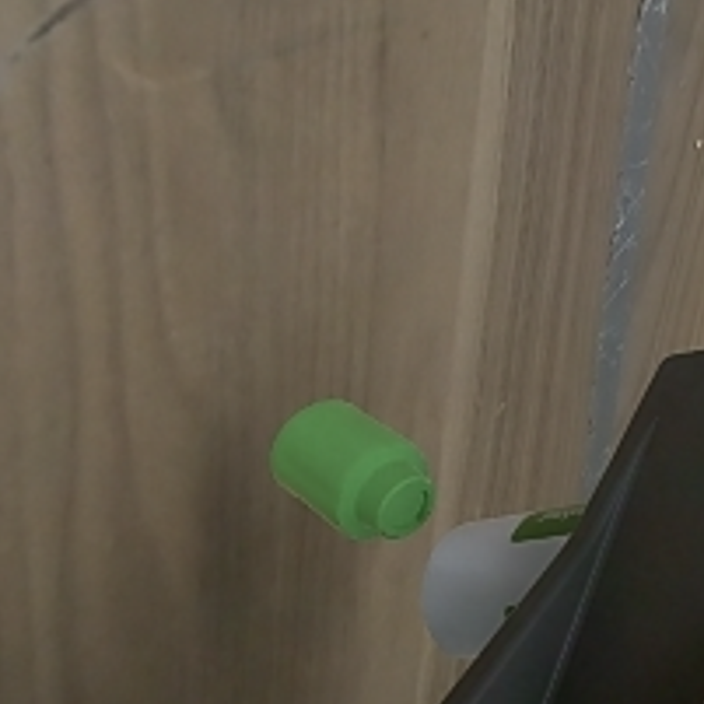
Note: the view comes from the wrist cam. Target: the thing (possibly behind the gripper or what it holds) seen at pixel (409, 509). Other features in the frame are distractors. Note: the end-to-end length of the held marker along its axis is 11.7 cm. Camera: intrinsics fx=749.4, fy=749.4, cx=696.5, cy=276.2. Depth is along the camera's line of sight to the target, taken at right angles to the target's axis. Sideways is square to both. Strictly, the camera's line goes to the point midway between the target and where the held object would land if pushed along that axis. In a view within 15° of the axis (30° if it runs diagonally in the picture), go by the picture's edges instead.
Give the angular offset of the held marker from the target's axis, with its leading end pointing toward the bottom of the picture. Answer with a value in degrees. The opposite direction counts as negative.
+26.8
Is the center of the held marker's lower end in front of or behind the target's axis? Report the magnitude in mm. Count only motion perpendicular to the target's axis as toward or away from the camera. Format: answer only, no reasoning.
In front, 4.4 mm
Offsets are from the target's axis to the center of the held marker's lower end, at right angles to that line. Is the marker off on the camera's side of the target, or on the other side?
the camera's side
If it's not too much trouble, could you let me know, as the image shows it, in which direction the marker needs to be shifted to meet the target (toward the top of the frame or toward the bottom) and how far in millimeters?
Toward the top of the frame, 3.8 mm
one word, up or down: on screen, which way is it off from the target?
down
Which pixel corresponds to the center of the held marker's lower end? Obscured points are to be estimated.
(469, 588)
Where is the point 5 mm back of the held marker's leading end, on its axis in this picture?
(496, 585)
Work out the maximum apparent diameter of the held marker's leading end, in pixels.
137 px
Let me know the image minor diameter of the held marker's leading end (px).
94 px
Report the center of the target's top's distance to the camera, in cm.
13.3 cm
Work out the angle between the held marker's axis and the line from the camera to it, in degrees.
44.0°
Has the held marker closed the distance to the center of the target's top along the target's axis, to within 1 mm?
No
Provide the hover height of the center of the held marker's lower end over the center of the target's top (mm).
22.6 mm
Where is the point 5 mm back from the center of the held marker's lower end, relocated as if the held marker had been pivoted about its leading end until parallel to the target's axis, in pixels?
(493, 606)
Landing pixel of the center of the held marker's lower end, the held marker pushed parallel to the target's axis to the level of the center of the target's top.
(376, 518)
